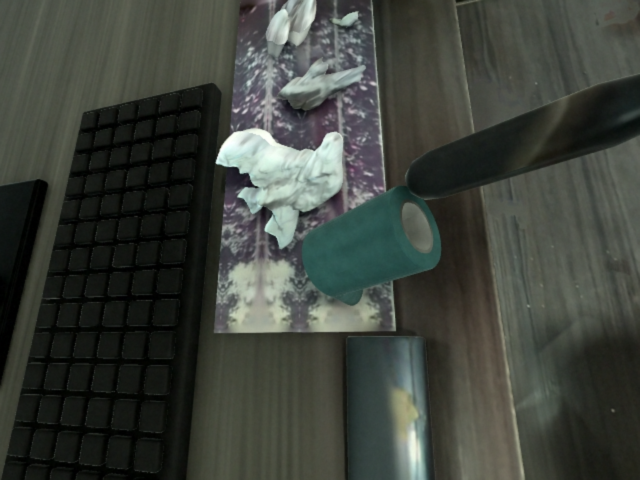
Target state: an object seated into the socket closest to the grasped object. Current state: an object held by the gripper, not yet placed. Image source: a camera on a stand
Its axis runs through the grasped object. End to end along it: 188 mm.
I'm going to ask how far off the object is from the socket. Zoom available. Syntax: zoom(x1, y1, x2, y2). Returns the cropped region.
zoom(310, 40, 580, 310)
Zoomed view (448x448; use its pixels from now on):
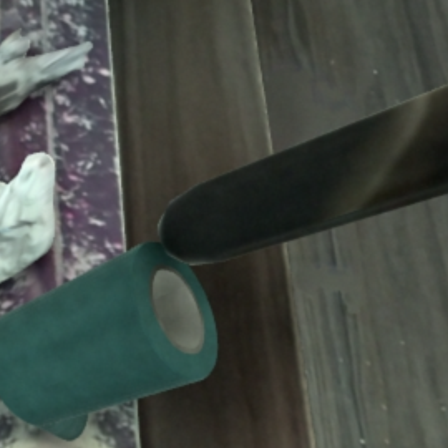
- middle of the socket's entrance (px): (177, 308)
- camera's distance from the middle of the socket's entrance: 14.6 cm
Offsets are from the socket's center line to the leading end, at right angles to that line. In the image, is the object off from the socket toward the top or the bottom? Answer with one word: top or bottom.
top
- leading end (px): (163, 239)
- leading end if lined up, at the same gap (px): (186, 304)
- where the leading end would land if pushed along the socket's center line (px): (155, 243)
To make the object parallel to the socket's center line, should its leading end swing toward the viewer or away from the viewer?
away
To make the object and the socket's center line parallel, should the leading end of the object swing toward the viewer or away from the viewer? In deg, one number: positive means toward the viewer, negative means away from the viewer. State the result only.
-3
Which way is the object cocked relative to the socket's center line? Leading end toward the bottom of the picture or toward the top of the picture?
up
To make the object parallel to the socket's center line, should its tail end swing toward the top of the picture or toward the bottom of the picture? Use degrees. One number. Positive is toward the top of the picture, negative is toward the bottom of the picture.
7
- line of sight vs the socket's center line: 63°
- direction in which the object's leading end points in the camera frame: [-0.75, 0.21, 0.63]
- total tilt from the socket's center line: 8°
